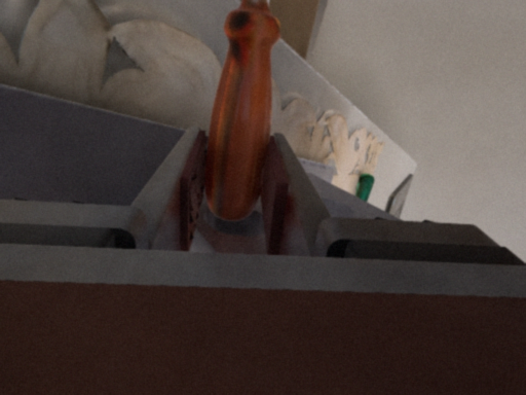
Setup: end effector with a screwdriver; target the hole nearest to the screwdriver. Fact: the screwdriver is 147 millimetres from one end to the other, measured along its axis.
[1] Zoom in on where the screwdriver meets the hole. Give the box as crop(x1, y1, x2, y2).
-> crop(110, 0, 400, 290)
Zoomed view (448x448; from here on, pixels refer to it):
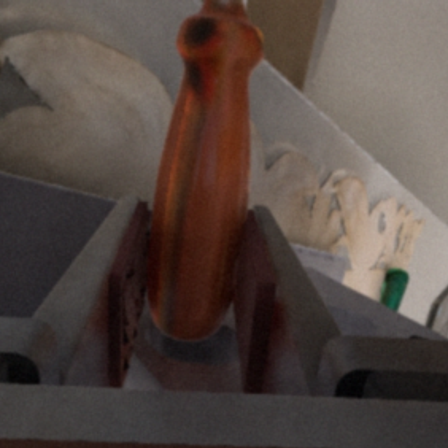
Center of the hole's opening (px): [198, 339]
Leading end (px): [185, 333]
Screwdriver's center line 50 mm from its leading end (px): [213, 106]
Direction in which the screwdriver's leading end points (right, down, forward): [-0.15, 0.91, 0.39]
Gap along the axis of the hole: 0.2 mm
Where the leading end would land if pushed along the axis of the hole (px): [185, 334]
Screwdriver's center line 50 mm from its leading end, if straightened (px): [215, 106]

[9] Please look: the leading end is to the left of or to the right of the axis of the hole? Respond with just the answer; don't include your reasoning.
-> Left

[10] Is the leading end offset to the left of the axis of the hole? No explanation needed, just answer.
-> Yes

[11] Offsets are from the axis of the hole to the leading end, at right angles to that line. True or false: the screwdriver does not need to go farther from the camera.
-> True
